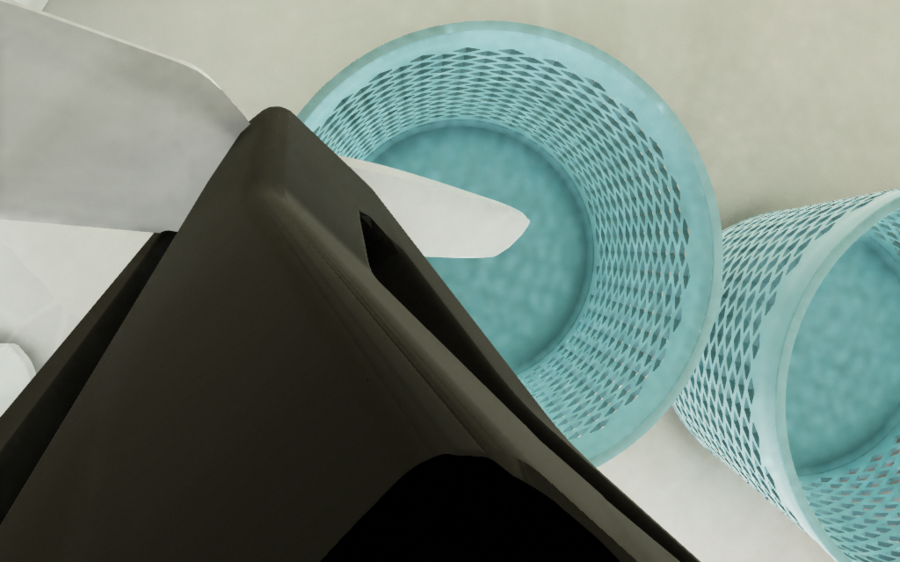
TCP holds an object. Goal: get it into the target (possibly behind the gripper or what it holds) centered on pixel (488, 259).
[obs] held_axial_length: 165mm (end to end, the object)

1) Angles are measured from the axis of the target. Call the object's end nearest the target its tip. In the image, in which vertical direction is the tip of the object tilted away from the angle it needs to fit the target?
Down
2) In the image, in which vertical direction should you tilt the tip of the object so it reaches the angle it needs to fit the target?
Up
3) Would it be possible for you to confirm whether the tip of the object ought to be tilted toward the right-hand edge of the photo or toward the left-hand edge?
It ought to be tilted toward the left-hand edge.
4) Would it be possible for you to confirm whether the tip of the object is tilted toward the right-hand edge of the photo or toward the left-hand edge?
It is tilted toward the right-hand edge.
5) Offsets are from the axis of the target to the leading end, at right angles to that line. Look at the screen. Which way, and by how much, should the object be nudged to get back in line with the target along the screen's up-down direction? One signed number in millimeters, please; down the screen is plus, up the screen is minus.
+4.5 mm
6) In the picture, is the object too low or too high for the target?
It's too high in the picture.
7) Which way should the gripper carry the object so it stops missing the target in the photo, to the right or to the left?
It should carry it to the left.
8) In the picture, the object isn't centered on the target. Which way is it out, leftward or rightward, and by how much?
Rightward, 3.2 mm
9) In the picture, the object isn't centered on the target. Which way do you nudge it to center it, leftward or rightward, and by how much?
Leftward, 3.2 mm
